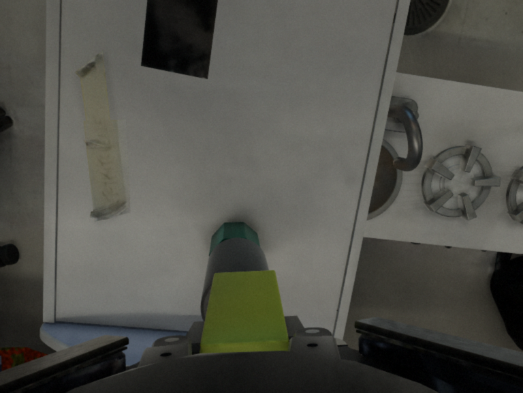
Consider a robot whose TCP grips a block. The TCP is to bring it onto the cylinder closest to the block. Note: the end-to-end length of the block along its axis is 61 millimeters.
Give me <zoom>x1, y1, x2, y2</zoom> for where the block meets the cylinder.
<zoom>130, 103, 420, 393</zoom>
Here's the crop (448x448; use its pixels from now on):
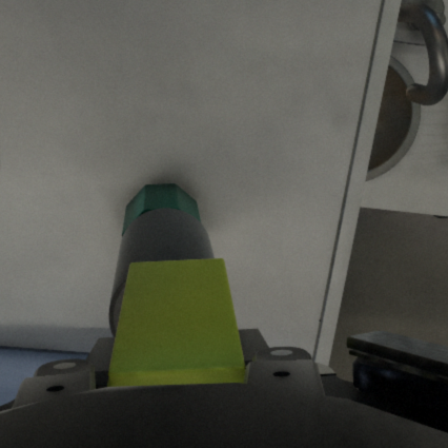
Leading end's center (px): (179, 303)
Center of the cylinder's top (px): (167, 316)
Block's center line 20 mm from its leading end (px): (179, 336)
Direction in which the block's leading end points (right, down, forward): [-0.04, -0.20, 0.98]
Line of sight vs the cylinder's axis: 29.3 degrees
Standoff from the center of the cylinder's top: 29 mm
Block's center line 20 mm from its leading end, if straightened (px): (181, 338)
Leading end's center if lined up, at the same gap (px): (169, 362)
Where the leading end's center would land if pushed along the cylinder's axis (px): (176, 265)

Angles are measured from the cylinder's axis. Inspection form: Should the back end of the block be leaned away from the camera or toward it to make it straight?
The back end should be leaned 2.0° away from the camera.

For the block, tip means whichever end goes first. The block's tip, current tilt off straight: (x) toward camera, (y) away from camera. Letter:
y

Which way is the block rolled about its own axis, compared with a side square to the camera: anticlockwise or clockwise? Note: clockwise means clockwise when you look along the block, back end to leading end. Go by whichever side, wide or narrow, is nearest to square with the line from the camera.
Anticlockwise

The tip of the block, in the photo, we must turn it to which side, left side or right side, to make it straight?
left

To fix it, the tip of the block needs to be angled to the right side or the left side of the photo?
It needs to be angled to the left side.

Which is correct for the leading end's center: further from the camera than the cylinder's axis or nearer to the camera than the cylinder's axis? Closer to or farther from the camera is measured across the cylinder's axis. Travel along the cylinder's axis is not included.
Nearer

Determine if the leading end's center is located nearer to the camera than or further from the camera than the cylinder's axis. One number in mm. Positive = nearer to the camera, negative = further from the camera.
20
